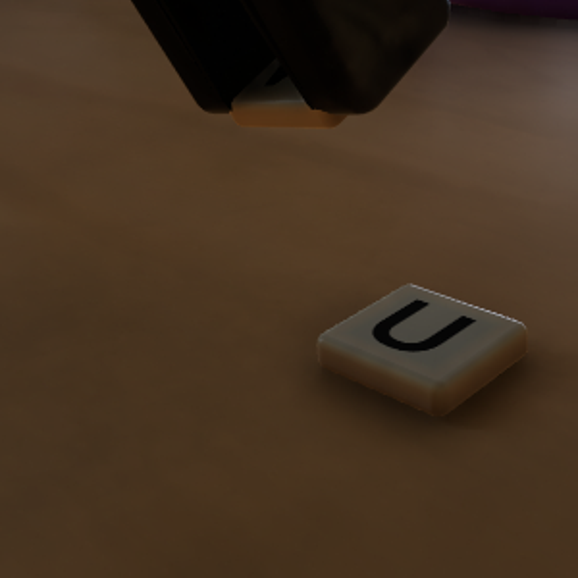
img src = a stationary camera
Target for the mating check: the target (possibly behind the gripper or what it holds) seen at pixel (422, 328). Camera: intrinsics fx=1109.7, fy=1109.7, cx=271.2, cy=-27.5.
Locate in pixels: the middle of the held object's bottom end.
(329, 85)
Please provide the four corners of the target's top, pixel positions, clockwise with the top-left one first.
(310, 335), (407, 278), (533, 322), (439, 389)
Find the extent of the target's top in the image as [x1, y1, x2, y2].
[310, 278, 533, 389]
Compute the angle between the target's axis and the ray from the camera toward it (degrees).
61.9°
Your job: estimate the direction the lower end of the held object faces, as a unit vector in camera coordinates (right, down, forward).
[0.46, 0.85, 0.27]
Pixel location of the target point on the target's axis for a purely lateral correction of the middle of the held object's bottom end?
(414, 100)
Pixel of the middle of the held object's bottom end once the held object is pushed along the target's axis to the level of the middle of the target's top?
(340, 300)
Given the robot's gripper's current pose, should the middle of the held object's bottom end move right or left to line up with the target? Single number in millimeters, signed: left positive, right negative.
-9.9
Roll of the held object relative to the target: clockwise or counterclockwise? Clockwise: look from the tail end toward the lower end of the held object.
clockwise
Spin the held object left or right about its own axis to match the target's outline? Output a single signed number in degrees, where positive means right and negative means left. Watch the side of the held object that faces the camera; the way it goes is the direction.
2.2
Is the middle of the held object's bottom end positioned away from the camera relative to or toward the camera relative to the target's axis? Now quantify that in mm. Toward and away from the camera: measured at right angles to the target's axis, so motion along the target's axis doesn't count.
away, 7.7 mm
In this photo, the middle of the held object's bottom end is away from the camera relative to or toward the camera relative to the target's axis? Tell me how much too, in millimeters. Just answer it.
away, 7.7 mm
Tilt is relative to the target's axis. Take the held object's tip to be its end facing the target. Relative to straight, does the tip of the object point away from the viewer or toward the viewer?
away
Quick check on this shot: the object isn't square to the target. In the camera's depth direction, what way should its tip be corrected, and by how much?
Toward the camera, 9.4°
